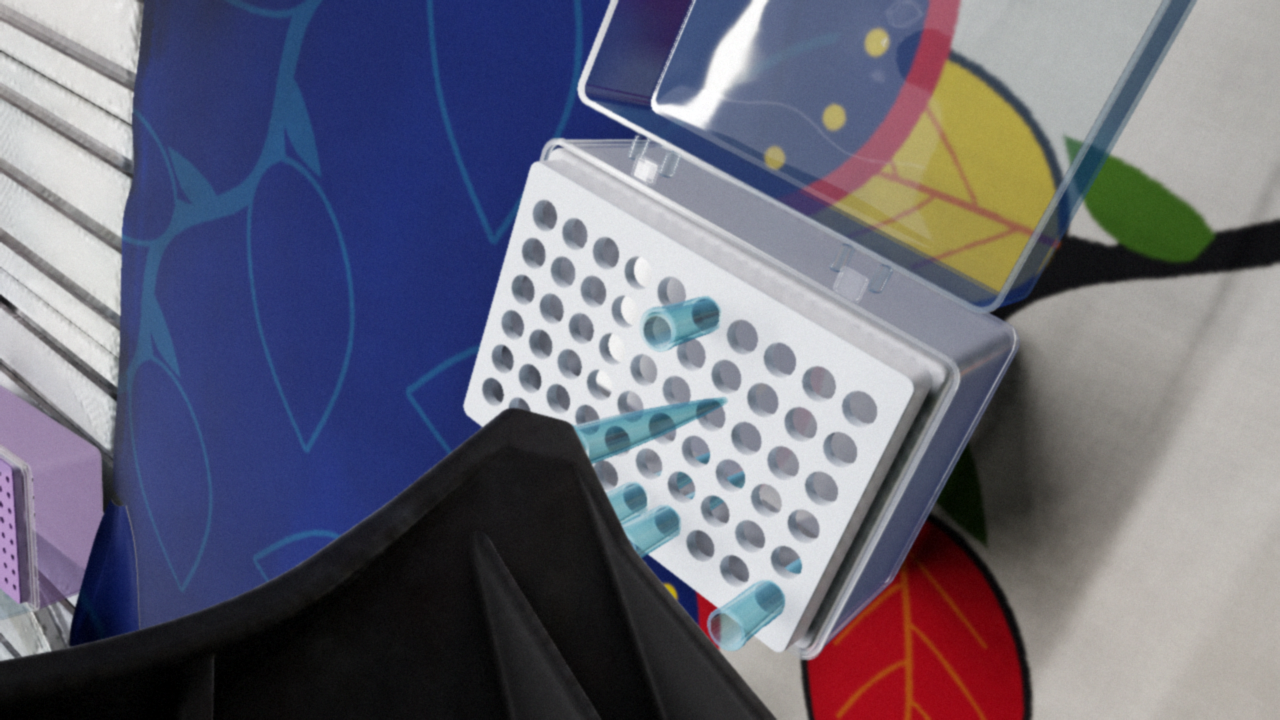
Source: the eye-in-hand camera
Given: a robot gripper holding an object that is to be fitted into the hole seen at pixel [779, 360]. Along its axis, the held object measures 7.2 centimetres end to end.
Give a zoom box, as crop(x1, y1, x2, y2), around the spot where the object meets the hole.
crop(650, 320, 850, 520)
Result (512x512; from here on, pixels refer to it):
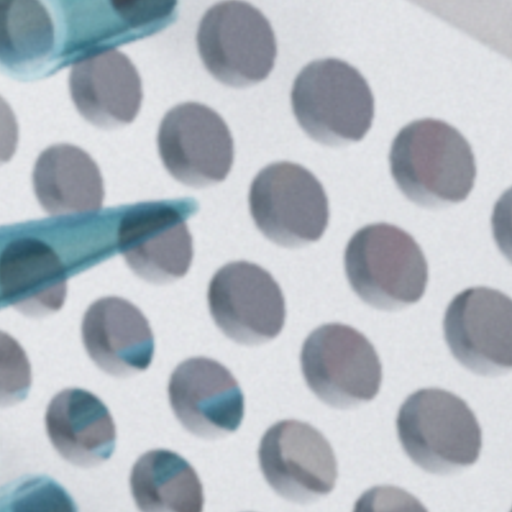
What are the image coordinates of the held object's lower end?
(191, 205)
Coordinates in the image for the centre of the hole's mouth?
(332, 104)
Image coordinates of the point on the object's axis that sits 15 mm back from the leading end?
(93, 236)
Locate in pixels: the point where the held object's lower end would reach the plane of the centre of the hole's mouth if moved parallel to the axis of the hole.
(336, 146)
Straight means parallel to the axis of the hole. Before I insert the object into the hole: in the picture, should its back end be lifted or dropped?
Dropped
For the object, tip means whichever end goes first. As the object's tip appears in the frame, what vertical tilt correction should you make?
Tip tilted up
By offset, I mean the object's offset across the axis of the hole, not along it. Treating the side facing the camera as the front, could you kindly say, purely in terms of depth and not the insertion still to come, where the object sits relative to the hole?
Behind it
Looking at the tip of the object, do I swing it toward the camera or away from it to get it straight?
Toward
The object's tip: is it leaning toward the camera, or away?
away
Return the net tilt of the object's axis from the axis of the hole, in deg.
5
